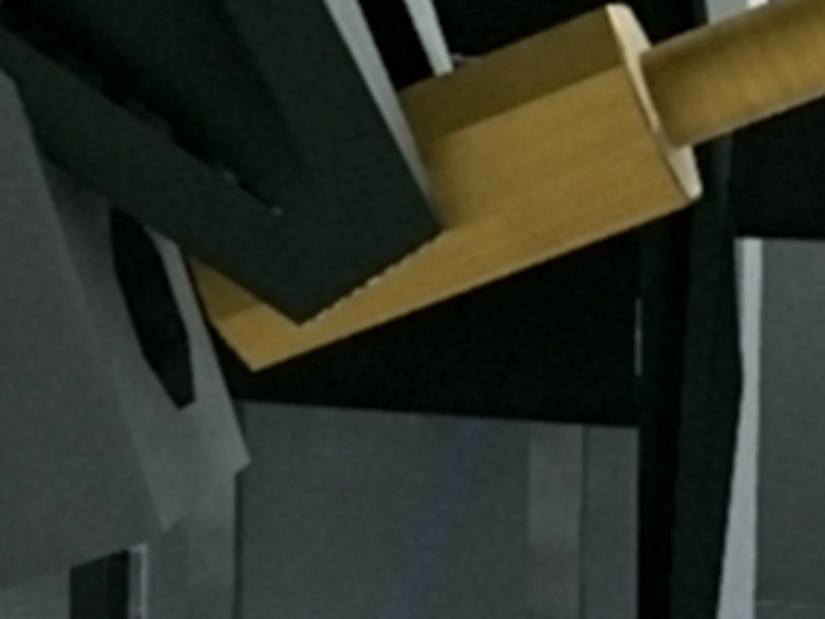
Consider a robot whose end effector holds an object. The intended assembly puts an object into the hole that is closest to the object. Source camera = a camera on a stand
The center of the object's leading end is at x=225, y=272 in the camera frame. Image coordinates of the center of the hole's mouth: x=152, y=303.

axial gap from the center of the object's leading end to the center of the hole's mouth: 5.2 mm
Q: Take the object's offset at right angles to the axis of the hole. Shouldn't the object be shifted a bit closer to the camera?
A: No
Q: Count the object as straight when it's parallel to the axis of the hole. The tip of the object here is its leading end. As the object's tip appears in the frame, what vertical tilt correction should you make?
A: Tip tilted up
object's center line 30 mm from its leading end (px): x=691, y=88
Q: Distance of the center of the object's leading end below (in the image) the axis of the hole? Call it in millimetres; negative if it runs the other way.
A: -0.4
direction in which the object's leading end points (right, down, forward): [-0.90, 0.36, 0.26]
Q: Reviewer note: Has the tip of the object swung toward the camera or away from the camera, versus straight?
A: The tip has swung 8° away from the camera.
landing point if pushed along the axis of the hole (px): x=144, y=299
